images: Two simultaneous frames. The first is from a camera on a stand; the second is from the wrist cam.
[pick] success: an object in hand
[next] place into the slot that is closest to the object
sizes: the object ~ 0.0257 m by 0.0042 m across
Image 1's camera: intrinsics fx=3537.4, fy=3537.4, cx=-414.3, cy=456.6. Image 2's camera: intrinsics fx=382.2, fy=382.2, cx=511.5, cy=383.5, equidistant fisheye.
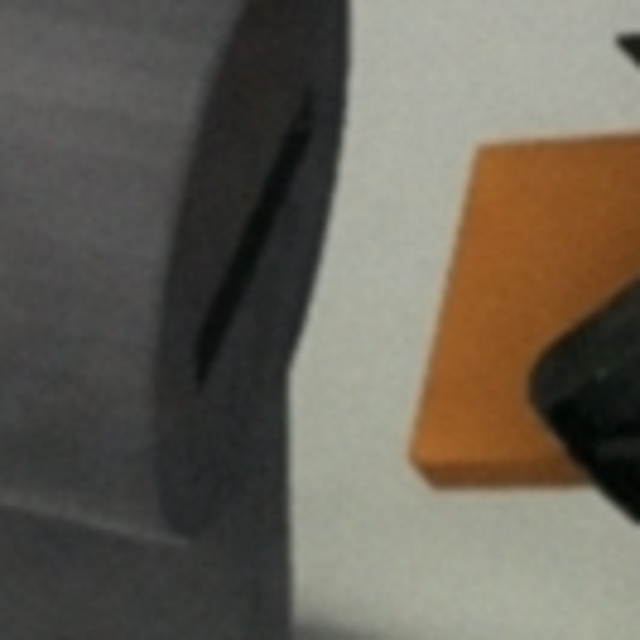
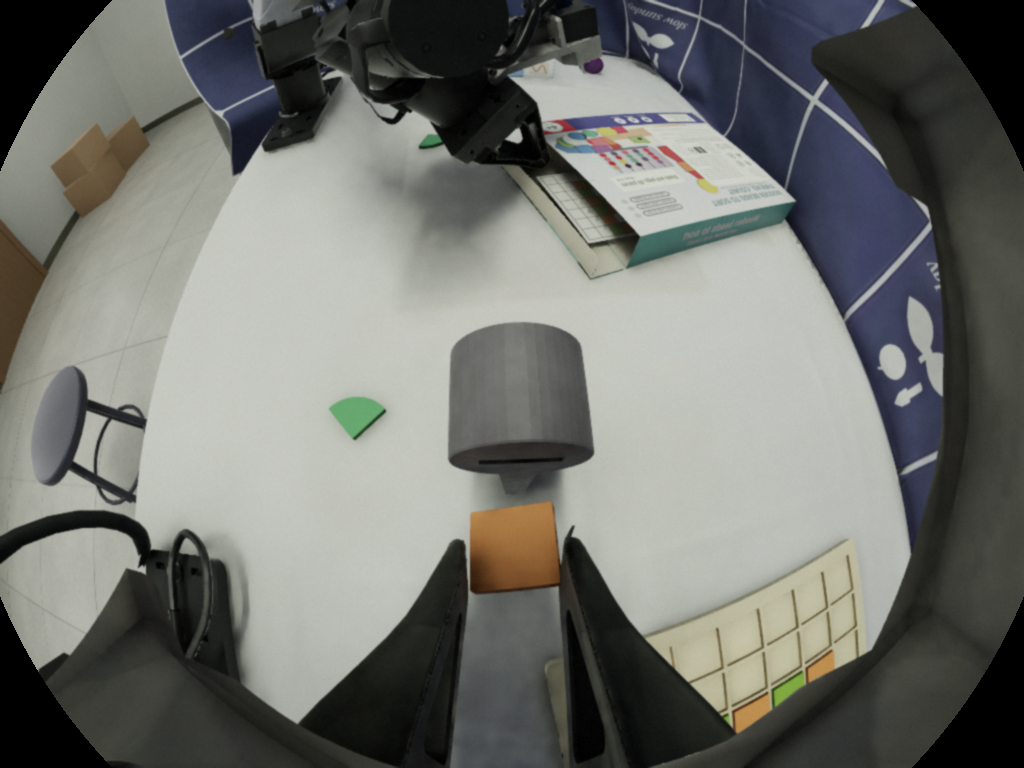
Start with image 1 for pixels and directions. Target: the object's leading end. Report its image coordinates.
(452, 314)

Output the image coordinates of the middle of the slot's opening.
(256, 233)

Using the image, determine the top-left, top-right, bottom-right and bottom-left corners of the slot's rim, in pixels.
(313, 74), (314, 130), (197, 397), (193, 343)

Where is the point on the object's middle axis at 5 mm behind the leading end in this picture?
(519, 311)

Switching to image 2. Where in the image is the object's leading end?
(511, 509)

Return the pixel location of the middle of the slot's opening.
(521, 461)

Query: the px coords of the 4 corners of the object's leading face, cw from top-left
(469, 512), (552, 500), (554, 505), (474, 517)

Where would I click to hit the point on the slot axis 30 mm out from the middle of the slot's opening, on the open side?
(525, 556)

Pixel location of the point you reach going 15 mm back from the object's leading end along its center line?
(514, 555)

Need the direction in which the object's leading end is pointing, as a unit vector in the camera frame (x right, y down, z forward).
[-0.05, -0.71, 0.70]

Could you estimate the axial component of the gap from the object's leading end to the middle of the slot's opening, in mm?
15 mm

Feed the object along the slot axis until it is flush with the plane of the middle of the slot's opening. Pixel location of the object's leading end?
(509, 461)

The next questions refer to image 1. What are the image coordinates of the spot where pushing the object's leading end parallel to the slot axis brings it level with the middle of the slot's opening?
(240, 271)

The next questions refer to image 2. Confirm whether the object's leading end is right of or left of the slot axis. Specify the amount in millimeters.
Left, 4 mm

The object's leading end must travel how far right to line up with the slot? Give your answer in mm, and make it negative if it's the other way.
4

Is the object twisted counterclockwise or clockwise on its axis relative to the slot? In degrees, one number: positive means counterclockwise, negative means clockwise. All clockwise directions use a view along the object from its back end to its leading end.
14.3

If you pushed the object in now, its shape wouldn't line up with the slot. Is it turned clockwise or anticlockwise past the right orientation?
It's turned anticlockwise past it.

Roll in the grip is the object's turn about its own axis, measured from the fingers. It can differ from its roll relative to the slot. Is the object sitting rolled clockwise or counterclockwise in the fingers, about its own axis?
Counterclockwise

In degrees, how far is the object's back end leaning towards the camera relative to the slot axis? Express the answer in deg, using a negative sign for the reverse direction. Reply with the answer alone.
20.2
